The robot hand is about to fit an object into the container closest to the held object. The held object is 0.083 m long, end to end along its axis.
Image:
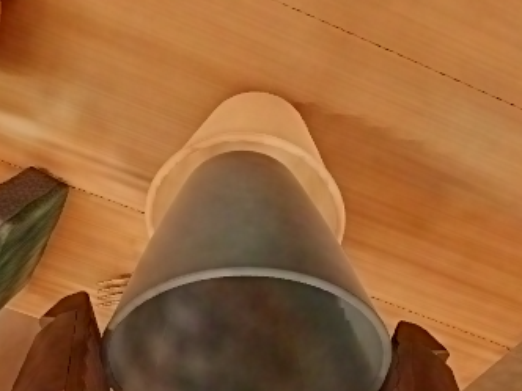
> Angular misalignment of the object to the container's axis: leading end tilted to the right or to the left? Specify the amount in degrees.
Left, 6°

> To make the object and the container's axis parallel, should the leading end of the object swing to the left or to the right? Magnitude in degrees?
Right, 6°
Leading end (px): (241,199)

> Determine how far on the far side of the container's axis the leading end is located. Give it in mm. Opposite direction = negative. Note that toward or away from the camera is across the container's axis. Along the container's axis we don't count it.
-18

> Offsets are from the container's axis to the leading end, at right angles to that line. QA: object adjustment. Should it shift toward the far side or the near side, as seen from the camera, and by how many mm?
Far side, 18 mm
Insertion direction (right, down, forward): [0.11, -0.59, 0.80]
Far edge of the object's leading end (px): (234,242)
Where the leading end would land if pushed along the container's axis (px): (241,193)
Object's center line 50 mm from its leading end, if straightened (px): (228,279)

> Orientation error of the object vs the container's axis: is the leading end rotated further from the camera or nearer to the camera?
Nearer
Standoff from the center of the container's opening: 4 mm
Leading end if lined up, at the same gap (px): (241,234)
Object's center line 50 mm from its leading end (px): (242,287)
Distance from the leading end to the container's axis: 18 mm
